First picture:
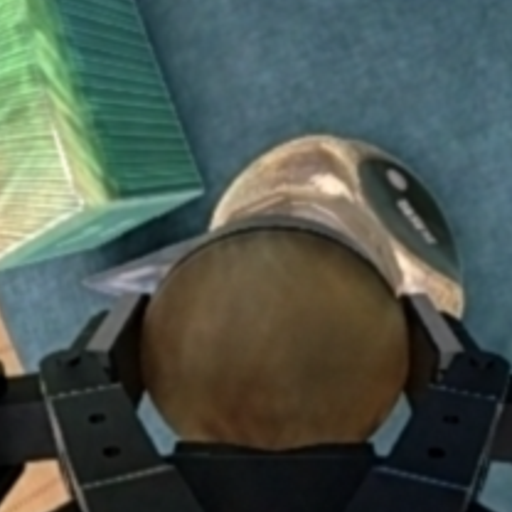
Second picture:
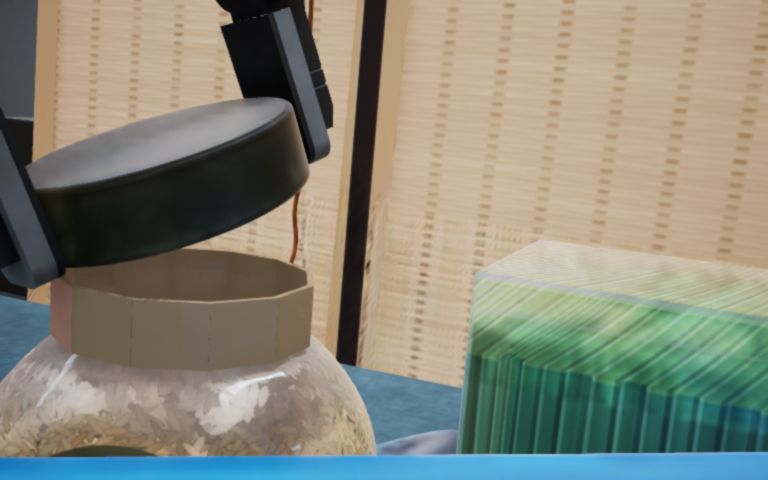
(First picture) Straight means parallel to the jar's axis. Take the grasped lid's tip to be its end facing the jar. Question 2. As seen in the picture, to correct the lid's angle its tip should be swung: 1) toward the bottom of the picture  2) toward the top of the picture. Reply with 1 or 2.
1

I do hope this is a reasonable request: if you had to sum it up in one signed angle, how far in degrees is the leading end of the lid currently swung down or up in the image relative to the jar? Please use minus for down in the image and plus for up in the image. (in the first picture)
+4°

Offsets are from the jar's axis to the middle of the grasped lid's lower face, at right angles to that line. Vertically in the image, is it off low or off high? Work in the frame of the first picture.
Low

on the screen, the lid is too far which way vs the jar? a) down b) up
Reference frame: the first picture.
a

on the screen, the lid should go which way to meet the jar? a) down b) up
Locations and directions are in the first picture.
b

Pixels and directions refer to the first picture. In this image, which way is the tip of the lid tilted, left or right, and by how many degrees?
Left, 20 degrees

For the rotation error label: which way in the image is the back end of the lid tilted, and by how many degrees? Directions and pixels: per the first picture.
Right, 20°

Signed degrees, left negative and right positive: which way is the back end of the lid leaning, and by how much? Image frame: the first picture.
+20°
